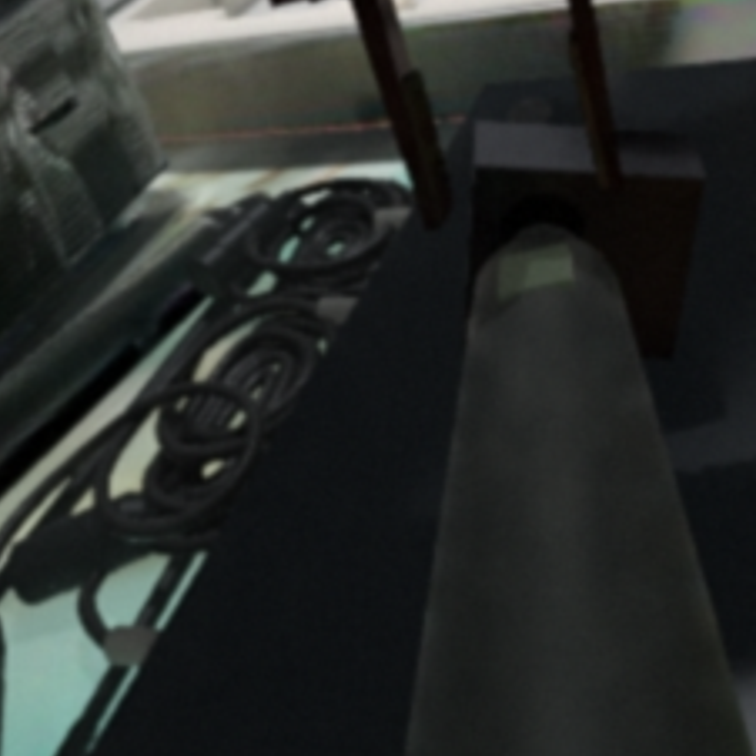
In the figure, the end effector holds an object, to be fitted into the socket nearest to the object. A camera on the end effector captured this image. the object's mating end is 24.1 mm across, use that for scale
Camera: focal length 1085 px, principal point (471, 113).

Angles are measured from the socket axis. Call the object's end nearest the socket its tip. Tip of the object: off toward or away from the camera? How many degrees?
Away, 15°
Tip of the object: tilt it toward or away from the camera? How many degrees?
Toward, 15°
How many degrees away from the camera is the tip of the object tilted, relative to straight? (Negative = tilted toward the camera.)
15°
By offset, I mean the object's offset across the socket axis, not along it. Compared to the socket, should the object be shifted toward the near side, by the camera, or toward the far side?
Toward the far side, 1.9 mm.
